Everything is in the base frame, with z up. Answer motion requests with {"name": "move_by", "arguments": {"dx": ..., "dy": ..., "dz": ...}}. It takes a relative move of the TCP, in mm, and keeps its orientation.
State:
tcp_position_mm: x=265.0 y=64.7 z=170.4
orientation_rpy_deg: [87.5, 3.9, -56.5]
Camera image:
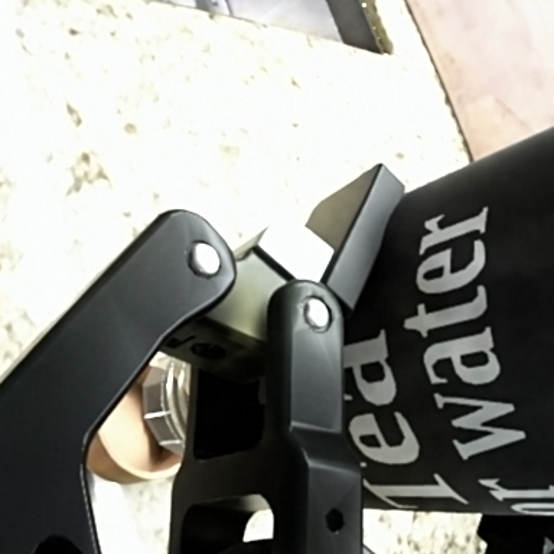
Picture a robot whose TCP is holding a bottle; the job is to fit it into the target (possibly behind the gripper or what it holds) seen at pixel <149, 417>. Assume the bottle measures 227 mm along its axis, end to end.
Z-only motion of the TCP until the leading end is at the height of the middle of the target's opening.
{"name": "move_by", "arguments": {"dx": 0.0, "dy": 0.0, "dz": -29.6}}
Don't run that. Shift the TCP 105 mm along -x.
{"name": "move_by", "arguments": {"dx": -105.0, "dy": 0.0, "dz": 0.0}}
